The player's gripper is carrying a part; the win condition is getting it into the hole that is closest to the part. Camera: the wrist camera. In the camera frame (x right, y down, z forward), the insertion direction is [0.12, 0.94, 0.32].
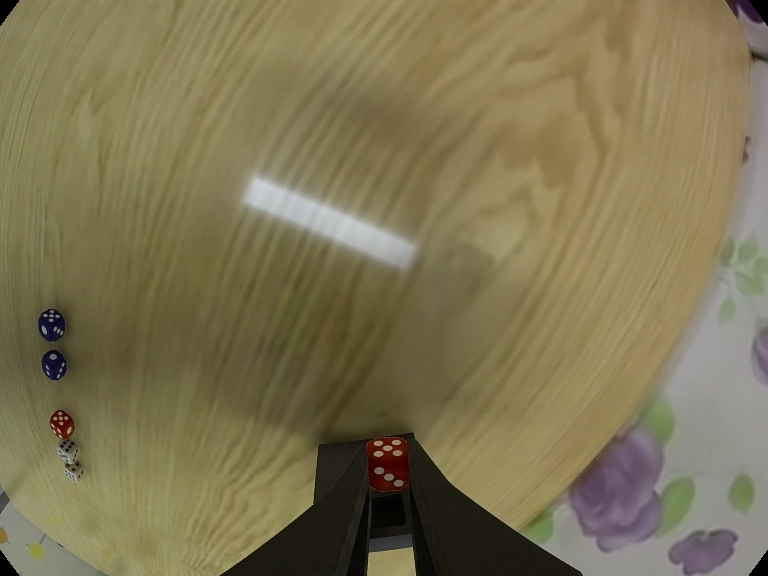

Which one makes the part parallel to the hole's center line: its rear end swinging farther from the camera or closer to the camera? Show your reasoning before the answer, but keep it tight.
If it were straight, the part would be seen about 38° from end-on
It's seen about 48° from end-on
Its rear end leans 48 - 38 = 10° farther from the camera, so its leading end points closer to the camera
Answer: Closer
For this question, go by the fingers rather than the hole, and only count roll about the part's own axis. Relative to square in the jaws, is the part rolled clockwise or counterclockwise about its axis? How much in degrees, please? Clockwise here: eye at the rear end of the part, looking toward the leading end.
Counterclockwise, 2°
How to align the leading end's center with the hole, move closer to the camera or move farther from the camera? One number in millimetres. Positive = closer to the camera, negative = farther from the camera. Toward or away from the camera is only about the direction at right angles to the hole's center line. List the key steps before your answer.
Leading end at (388, 478), hole at (384, 511)
Gap along the axis ≈ 17.2 mm
Pushed straight in, it lands at (393, 504)
Its miss has a component of 5.3 px farther from the camera
Scale that way ≈ 2.09 px/mm
Offset = 5.3 / 2.09 = 2.5 mm
Answer: 2.5
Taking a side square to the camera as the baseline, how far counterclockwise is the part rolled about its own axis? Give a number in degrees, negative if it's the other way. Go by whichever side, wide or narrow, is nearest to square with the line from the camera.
1
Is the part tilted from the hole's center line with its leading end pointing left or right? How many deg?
Left, 7°
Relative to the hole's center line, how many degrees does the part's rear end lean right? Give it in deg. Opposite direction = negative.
7
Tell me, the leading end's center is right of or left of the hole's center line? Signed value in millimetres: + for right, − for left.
4.0
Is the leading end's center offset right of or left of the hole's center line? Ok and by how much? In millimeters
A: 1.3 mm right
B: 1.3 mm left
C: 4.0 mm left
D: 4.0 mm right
D
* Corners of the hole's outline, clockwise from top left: (364, 498), (401, 493), (406, 524), (366, 529)
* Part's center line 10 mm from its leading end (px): (388, 457)
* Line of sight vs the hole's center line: 32°
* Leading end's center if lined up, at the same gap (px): (378, 486)
